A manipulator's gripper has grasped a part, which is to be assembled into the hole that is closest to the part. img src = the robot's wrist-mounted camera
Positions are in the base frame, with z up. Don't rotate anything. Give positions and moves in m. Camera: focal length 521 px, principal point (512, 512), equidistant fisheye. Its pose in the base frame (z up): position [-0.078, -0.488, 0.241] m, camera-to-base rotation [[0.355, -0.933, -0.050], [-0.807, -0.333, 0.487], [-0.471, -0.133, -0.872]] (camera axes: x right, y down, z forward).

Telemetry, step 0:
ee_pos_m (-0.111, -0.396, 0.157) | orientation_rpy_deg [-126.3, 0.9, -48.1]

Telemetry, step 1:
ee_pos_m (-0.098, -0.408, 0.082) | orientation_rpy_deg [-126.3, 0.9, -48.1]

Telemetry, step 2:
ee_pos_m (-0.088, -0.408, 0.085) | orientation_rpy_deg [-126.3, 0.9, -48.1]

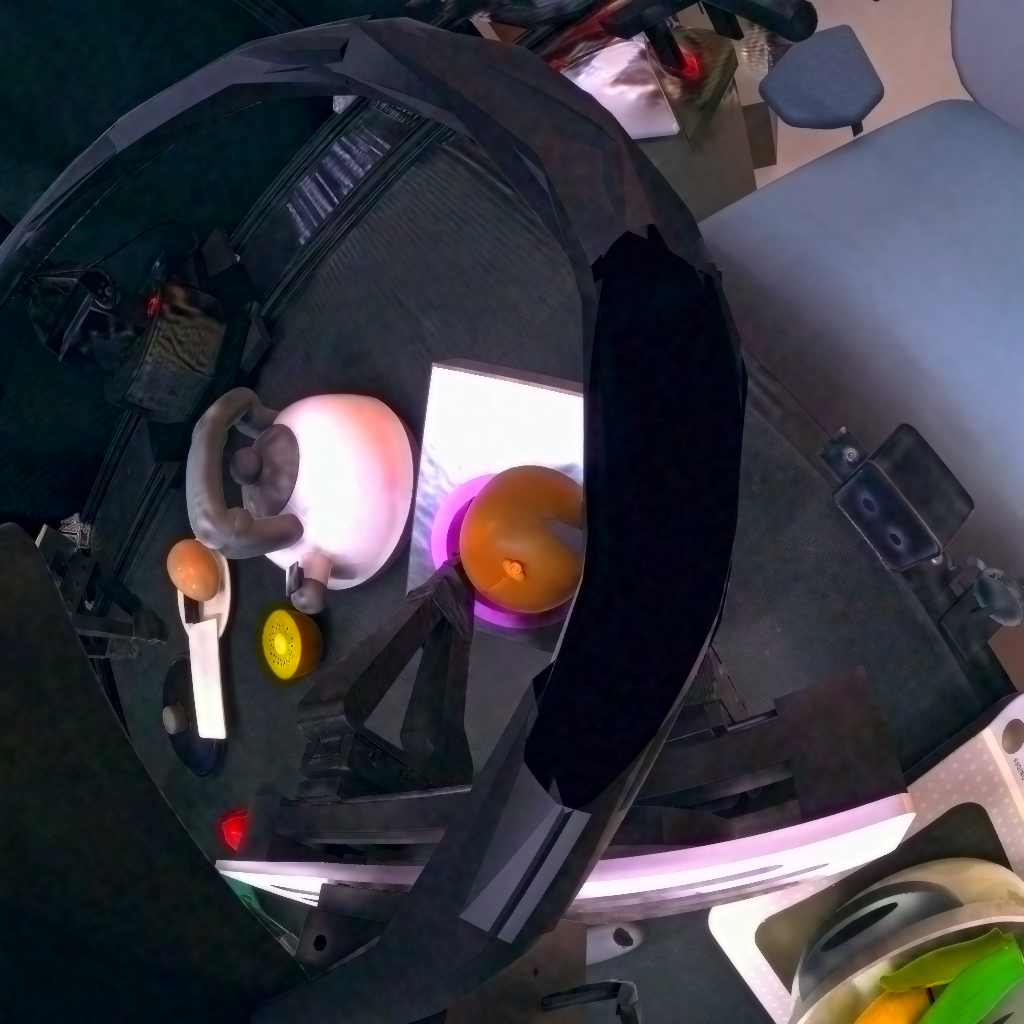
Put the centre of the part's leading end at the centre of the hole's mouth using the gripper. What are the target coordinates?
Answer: (-0.101, -0.401, 0.082)
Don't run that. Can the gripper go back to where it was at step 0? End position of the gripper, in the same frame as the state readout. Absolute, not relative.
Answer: (-0.111, -0.396, 0.157)
